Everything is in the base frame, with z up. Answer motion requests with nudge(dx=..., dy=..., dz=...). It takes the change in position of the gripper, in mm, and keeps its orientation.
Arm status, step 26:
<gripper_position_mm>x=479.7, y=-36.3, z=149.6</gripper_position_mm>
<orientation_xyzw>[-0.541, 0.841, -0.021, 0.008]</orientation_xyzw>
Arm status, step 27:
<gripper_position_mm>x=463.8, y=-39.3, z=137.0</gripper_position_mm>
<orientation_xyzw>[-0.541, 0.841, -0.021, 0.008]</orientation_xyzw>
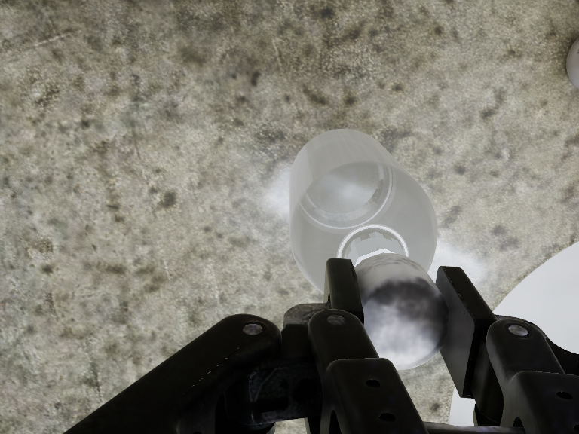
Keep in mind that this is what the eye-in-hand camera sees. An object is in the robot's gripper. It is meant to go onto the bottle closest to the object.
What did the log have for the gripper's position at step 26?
x=479.7, y=-36.3, z=149.6
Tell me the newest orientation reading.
[-0.541, 0.841, -0.021, 0.008]
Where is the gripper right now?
x=463.8, y=-39.3, z=137.0
